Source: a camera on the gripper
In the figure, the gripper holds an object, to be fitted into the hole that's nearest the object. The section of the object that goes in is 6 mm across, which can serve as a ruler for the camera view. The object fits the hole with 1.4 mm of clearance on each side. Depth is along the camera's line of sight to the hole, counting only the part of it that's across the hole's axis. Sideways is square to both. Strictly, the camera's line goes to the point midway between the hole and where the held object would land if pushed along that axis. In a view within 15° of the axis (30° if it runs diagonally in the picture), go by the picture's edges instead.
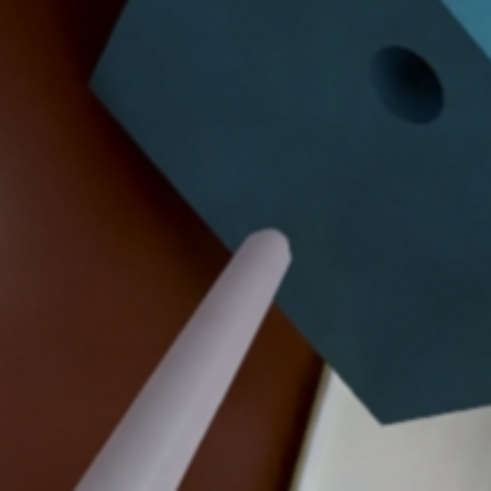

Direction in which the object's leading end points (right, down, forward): [0.43, -0.71, 0.56]
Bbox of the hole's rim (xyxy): [370, 45, 443, 124]
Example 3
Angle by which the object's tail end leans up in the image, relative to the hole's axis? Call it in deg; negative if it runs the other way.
-14
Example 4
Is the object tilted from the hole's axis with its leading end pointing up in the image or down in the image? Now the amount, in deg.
14 degrees up
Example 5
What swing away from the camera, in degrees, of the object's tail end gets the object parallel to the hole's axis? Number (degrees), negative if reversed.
9
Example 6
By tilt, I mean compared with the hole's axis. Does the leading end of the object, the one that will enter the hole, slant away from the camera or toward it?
away
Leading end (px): (275, 239)
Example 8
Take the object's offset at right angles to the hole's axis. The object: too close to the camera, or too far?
Too far
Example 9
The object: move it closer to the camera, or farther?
Closer
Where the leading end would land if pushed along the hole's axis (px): (413, 113)
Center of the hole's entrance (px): (405, 86)
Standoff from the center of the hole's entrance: 22 mm
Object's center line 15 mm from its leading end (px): (199, 367)
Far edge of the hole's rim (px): (384, 106)
